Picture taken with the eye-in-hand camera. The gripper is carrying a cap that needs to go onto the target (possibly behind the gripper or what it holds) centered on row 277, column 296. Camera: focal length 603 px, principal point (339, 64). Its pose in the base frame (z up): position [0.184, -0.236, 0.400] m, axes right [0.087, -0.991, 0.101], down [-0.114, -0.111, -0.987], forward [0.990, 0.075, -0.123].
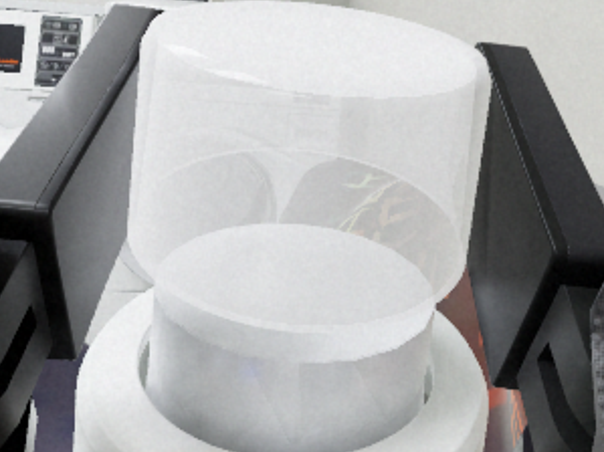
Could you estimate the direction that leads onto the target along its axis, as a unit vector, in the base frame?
[0.00, 0.00, -1.00]
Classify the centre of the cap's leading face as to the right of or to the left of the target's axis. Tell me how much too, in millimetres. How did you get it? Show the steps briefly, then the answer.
Leading end at (301, 217), target at (296, 277)
Gap along the axis ≈ 10.4 mm
Pushed straight on, it lands at (294, 287)
Its miss has a component of 0.8 px left
Scale that way ≈ 6.97 px/mm
Offset = 0.8 / 6.97 = 0.1 mm
=> 0.1 mm left
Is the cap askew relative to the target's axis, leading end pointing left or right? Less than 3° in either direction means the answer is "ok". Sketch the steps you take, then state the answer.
Leading end at (301, 217)
20 mm back along its center line: (317, 81)
If it were straight, that would be at (315, 76)
The difference has a component of 2.1 px right
At about 7.55 px/mm, that's 2.1 / 7.55 = 0.3 mm
Its tail end leans asin(0.3 / 20) = 1° that way, so its leading end points left
=> ok
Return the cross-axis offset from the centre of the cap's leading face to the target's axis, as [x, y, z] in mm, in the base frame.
[3.1, 0.2, 0.0]
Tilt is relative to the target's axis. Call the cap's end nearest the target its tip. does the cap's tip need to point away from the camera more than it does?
no
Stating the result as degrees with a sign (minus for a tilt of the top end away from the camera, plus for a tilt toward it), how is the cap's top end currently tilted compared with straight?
+8°
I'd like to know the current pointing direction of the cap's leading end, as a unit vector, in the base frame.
[0.14, 0.03, -0.99]
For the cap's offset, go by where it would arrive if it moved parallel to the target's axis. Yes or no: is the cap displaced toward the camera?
Yes
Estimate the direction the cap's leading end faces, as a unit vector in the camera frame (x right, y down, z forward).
[-0.12, 0.96, 0.26]
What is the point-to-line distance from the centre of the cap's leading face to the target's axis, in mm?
3.1
